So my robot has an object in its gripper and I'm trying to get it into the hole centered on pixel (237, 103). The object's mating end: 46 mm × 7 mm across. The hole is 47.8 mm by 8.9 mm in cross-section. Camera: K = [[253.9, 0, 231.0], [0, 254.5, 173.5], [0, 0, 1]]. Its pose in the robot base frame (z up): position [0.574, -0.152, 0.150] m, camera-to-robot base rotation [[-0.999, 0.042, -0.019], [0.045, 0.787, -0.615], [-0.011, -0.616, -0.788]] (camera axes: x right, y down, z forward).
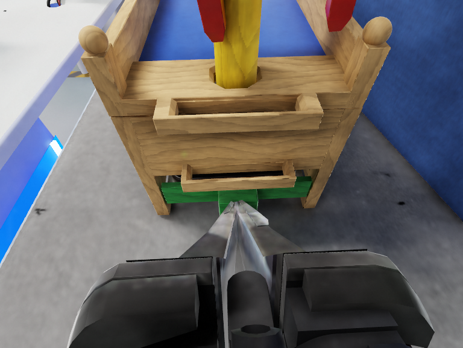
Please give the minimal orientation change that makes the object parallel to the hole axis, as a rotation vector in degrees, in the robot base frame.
[10, -7, 0]
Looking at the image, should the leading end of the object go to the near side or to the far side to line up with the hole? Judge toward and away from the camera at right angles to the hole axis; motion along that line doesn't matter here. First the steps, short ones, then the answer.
Leading end at (274, 34), hole at (237, 103)
Gap along the axis ≈ 20.1 mm
Pushed straight in, it lands at (268, 86)
Its miss has a component of 18.5 px to the far side
Scale that way ≈ 1.53 px/mm
Offset = 18.5 / 1.53 = 12.1 mm
=> near side
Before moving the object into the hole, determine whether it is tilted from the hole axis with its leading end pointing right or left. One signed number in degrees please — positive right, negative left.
6
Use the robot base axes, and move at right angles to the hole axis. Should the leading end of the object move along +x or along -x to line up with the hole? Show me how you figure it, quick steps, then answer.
Move right ≈ -11.4 mm, along [-0.99, 0.14, 0.00]
Move to the far side ≈ -12.1 mm, along [-0.14, -0.99, 0.00]
x: -11.4 × -0.99 + -12.1 × -0.14 = 13.0 mm
=> +x
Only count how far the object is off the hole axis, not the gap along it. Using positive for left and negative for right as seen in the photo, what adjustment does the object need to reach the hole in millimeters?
+11.4 mm
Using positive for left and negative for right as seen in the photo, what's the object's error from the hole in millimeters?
-11.4 mm
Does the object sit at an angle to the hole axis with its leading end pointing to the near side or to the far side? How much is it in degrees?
10° to the far side
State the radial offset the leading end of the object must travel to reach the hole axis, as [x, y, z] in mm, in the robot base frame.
[12.9, 10.4, 0.0]
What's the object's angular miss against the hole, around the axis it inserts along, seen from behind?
6 degrees clockwise
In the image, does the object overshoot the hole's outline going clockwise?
Yes.
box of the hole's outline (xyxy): [170, 94, 305, 114]
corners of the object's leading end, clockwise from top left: (212, 35), (340, 23), (343, 32), (210, 44)
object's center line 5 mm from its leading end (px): (274, 19)
